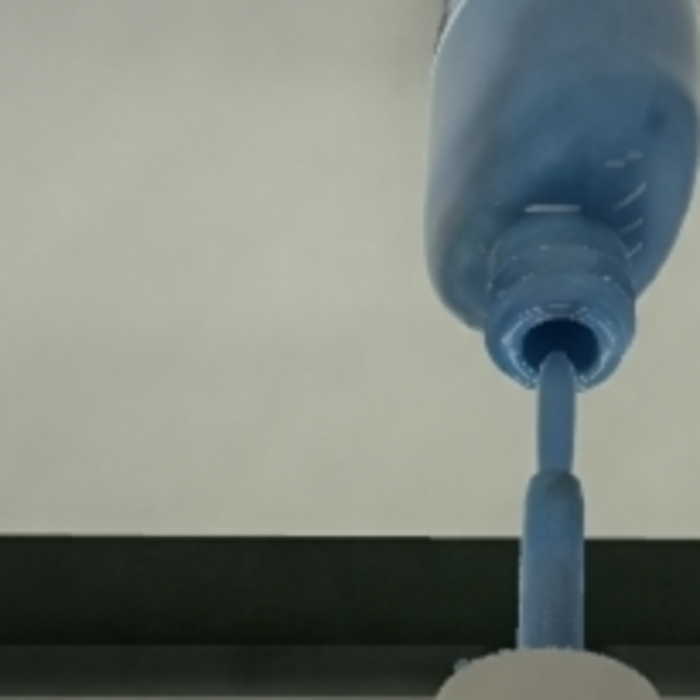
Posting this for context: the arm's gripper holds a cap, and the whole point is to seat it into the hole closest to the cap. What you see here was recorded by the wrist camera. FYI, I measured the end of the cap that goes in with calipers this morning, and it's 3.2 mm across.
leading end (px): [557, 356]
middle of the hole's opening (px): [560, 349]
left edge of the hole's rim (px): [522, 349]
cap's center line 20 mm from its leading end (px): [552, 552]
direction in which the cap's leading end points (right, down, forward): [0.01, -0.82, 0.57]
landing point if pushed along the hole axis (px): [557, 347]
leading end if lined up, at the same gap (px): [560, 357]
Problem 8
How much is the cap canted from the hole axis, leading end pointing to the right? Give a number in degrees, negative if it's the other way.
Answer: +1
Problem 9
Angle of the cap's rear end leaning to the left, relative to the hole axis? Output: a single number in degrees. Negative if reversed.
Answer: +1
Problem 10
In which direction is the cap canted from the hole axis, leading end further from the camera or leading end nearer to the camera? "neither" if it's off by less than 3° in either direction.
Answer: nearer
